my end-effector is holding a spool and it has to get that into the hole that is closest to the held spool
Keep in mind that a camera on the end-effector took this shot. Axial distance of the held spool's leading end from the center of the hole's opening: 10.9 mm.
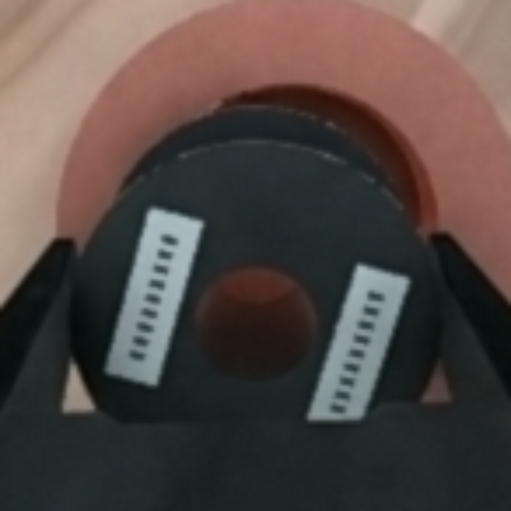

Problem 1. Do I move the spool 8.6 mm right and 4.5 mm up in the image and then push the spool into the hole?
Not yet. Swing the spool's rear end 11° up in the image, pivoting on its leading end. Then make that move, and slide it straight in.

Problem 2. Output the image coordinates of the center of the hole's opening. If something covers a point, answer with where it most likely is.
(291, 230)

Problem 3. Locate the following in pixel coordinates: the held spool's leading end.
(257, 256)

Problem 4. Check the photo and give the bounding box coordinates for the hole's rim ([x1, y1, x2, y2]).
[145, 83, 438, 376]

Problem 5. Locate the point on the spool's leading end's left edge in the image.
(104, 255)

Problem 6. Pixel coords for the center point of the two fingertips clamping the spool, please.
(254, 256)

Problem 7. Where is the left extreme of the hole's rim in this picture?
(144, 230)

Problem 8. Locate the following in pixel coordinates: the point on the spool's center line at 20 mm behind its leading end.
(256, 290)

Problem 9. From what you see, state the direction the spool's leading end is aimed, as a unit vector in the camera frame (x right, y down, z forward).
[0.01, -0.19, 0.98]

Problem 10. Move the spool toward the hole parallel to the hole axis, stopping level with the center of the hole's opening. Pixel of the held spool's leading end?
(257, 248)

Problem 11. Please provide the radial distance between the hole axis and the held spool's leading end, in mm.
9.7
